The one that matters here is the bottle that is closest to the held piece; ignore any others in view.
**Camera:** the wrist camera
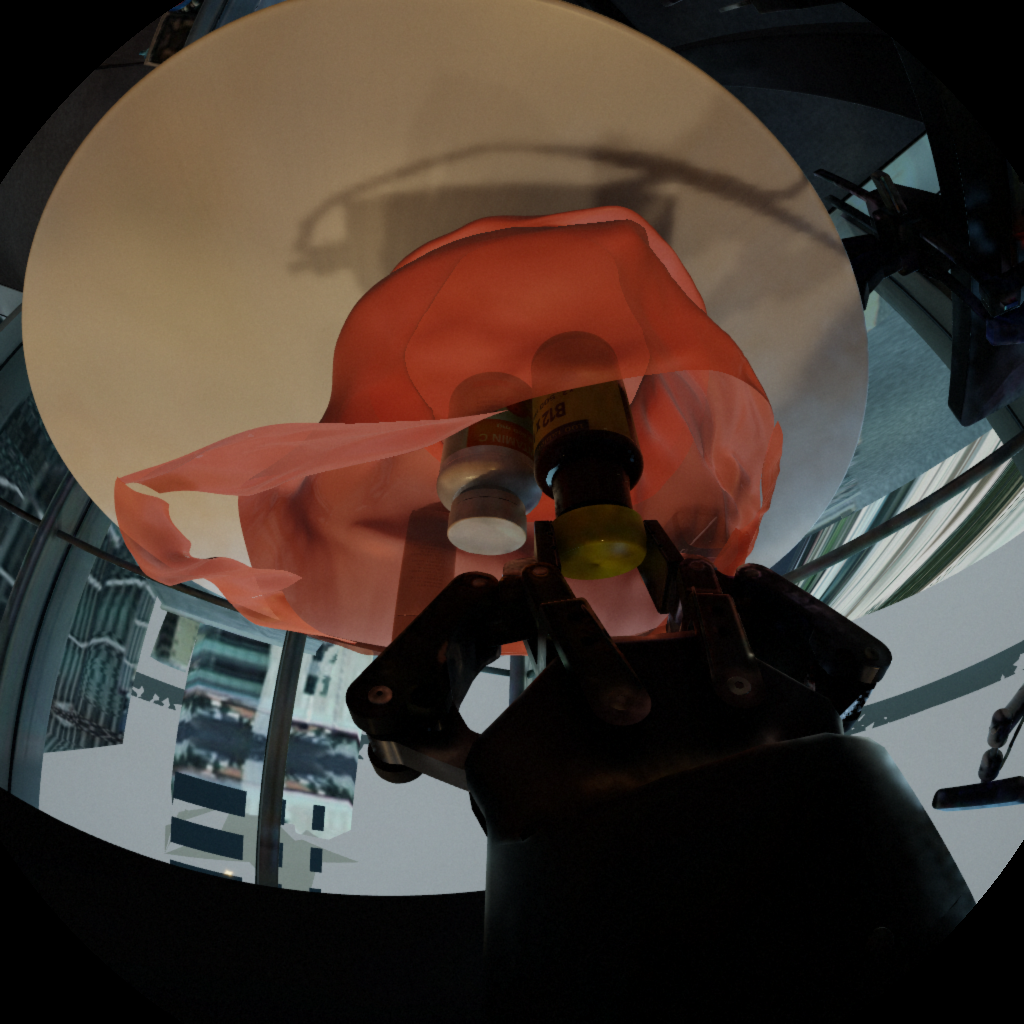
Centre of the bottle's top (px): [595, 521]
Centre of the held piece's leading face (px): [595, 530]
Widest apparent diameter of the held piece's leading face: 97 px
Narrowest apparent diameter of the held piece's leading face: 45 px
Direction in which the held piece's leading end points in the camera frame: [-0.02, -0.86, 0.51]
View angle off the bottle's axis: 59°
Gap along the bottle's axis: 4 mm
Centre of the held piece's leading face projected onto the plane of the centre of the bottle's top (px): [594, 521]
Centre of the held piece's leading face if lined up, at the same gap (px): [596, 530]
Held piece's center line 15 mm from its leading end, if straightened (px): [598, 563]

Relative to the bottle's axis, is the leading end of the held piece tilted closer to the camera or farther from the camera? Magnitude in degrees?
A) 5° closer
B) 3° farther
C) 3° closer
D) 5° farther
C

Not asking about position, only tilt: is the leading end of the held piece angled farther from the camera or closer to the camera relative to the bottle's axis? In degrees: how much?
Closer, 3°
